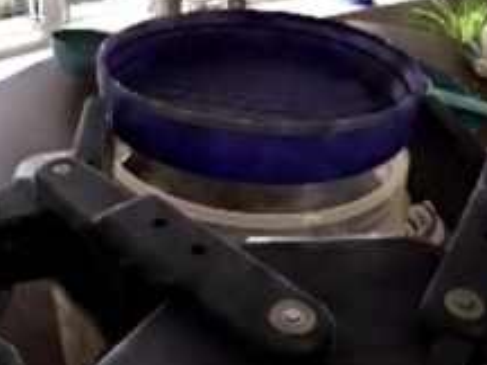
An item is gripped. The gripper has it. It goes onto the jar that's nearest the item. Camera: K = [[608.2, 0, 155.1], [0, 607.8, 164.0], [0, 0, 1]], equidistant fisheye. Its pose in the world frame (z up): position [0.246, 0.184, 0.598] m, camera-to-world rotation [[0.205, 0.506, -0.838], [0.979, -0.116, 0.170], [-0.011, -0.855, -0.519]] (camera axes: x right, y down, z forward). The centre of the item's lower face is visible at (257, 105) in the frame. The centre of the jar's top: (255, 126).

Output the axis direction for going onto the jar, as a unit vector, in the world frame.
[0.00, 0.00, -1.00]
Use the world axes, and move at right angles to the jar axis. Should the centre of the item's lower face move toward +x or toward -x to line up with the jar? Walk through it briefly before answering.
Move to the right ≈ 0.0 mm, along [0.38, 0.93, 0.00]
Move further from the camera ≈ -5.3 mm, along [-0.93, 0.38, 0.00]
x: 0.0 × 0.38 + -5.3 × -0.93 = 4.9 mm
Final answer: +x
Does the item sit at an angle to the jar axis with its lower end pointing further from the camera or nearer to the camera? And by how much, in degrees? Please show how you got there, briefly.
Lower end at (257, 105)
10 mm back along its center line: (259, 73)
If it were straight, that would be at (259, 73)
The difference has a component of 0.2 px further from the camera
At about 1.33 px/mm, that's 0.2 / 1.33 = 0.2 mm
Its upper end leans asin(0.2 / 10) = 1° that way, so its lower end points nearer to the camera
Final answer: 1° nearer
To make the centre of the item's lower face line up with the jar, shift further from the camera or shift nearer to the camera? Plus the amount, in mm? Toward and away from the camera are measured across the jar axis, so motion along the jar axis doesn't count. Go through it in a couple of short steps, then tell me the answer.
Lower end at (257, 105), jar at (255, 126)
Gap along the axis ≈ 4.3 mm
Pushed straight on, it lands at (256, 118)
Its miss has a component of 8.2 px further from the camera
Scale that way ≈ 1.55 px/mm
Offset = 8.2 / 1.55 = 5.3 mm
Final answer: 5.3 mm nearer
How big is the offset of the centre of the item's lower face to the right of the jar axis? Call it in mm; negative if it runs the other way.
0.0
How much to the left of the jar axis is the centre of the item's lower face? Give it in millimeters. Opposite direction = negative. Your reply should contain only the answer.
0.0
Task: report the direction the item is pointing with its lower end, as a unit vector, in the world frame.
[0.02, 0.00, -1.00]
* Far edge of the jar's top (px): (259, 67)
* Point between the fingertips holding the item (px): (260, 107)
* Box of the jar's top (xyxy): [97, 67, 408, 219]
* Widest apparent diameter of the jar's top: 311 px
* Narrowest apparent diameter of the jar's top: 150 px
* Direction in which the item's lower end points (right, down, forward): [0.01, 0.86, 0.50]
